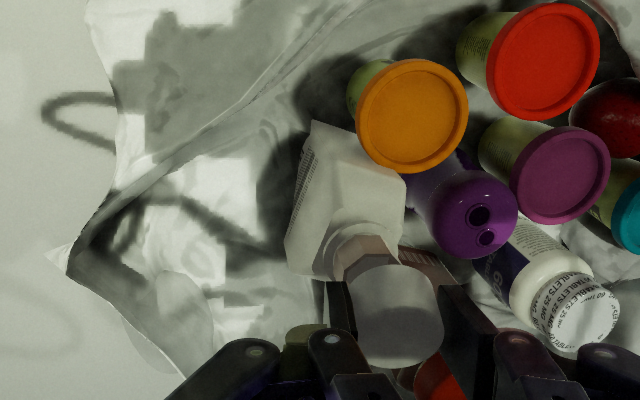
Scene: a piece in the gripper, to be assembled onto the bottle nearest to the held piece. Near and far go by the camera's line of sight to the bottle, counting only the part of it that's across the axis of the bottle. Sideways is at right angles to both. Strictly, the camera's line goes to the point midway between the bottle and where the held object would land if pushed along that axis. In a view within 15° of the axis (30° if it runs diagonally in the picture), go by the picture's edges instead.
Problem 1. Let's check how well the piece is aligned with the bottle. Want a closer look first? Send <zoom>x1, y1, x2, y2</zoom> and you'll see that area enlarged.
<zoom>330, 220, 460, 350</zoom>
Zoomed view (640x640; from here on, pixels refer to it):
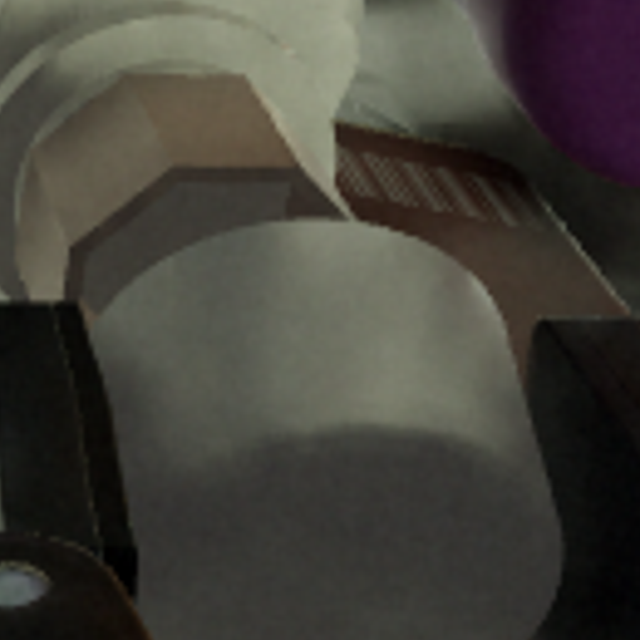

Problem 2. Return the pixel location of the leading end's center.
[291, 383]

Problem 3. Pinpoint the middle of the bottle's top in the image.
[214, 305]

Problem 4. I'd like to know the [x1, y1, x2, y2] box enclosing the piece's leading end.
[74, 220, 510, 531]

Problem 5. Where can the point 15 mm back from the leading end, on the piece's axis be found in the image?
[324, 553]

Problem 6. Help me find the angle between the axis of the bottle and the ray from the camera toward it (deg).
37 degrees

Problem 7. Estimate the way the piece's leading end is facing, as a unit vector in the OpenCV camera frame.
[-0.02, -0.56, 0.83]

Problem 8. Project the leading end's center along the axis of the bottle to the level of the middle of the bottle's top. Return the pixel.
[246, 296]

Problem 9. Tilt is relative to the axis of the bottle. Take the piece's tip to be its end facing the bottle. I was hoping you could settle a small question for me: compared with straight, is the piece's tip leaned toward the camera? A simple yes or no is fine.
Yes

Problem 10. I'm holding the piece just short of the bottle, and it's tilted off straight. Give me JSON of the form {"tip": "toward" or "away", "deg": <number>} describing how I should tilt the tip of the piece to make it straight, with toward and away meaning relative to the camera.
{"tip": "away", "deg": 5}

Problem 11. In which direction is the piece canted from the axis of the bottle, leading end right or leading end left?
Right

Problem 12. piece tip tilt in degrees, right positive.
12
